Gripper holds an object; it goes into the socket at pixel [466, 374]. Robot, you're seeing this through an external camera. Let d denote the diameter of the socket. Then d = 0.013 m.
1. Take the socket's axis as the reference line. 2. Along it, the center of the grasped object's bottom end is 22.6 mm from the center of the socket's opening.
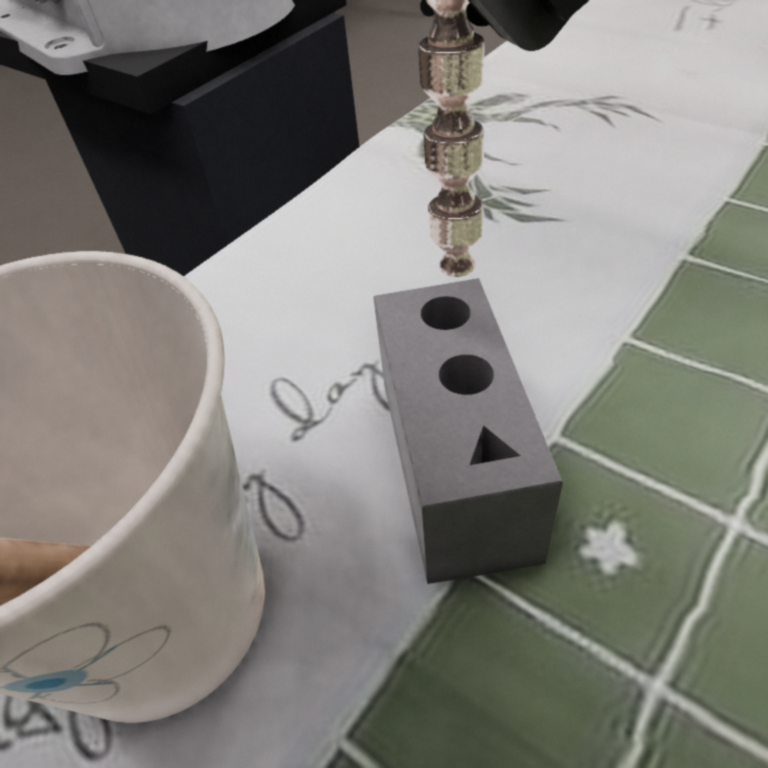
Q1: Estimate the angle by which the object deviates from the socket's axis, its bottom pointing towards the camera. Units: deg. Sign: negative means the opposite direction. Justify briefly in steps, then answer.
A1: Bottom at (457, 267)
50 mm back along its center line: (450, 24)
If it were straight, that would be at (457, 31)
The difference has a component of 8.1 px further from the camera
At about 2.29 px/mm, that's 8.1 / 2.29 = 3.5 mm
Its tail end leans asin(3.5 / 50) = 4° that way, so its bottom points nearer to the camera
Answer: 4
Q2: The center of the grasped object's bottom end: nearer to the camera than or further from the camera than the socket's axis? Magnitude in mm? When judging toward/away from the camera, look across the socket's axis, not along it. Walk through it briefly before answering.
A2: Bottom at (457, 267), socket at (466, 374)
Gap along the axis ≈ 22.6 mm
Pushed straight in, it lands at (457, 339)
Its miss has a component of 34.2 px further from the camera
Scale that way ≈ 2.95 px/mm
Offset = 34.2 / 2.95 = 11.6 mm
Answer: further, 11.6 mm
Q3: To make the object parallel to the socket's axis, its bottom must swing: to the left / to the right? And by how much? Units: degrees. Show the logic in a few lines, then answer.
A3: Bottom at (457, 267)
50 mm back along its center line: (450, 24)
If it were straight, that would be at (457, 31)
The difference has a component of 7.3 px to the left
At about 5.92 px/mm, that's 7.3 / 5.92 = 1.2 mm
Its tail end leans asin(1.2 / 50) = 1° that way, so its bottom points to the right
Answer: left, 1°
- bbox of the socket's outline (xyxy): [438, 354, 493, 394]
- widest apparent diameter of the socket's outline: 55 px
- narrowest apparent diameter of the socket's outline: 40 px
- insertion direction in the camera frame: [0.08, 0.67, 0.74]
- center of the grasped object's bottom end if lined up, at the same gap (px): (467, 302)
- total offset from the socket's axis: 11.8 mm
